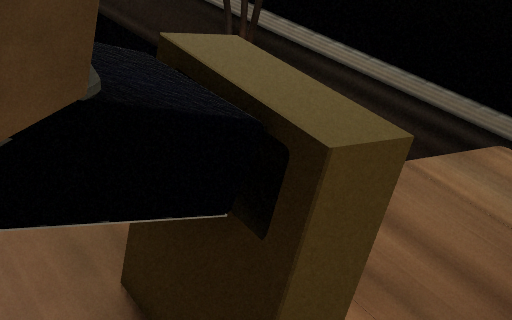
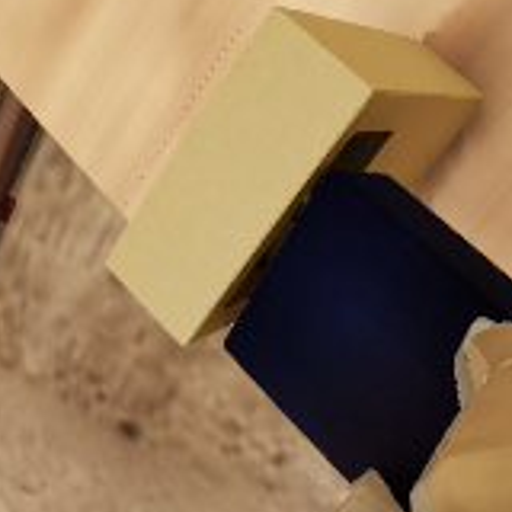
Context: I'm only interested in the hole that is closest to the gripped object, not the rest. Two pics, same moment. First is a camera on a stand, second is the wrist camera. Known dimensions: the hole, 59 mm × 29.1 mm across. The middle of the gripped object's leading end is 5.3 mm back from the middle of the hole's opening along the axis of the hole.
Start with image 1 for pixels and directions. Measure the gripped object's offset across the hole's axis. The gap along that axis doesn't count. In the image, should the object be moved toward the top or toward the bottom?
Bottom

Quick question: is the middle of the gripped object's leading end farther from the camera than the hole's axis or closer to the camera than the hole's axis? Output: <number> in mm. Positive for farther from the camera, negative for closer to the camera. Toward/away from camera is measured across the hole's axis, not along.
+5.6

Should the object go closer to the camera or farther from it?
Closer

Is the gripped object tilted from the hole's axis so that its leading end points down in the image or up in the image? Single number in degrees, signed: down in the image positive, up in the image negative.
+8

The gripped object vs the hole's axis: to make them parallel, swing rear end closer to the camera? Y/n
No

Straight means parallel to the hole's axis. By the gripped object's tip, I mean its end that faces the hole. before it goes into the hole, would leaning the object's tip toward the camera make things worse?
no

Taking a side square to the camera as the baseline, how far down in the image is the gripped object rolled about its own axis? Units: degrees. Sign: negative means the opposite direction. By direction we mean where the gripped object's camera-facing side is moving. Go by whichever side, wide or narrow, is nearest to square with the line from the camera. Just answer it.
+20
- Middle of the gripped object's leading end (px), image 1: (188, 127)
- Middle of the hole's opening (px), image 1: (215, 147)
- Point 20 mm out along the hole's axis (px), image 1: (156, 154)
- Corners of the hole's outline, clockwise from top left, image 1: (173, 65), (291, 149), (264, 243), (159, 146)
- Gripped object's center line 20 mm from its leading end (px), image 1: (134, 122)
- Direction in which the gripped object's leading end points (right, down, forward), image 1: [0.65, 0.03, 0.76]
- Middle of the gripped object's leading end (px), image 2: (300, 257)
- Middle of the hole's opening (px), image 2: (309, 218)
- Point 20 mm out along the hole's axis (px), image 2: (364, 270)
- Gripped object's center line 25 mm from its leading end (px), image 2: (366, 320)
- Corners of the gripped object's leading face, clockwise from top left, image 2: (325, 164), (384, 169), (280, 333), (217, 345)
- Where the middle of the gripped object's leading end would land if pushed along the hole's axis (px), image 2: (286, 243)
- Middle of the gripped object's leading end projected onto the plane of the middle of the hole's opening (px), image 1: (202, 126)
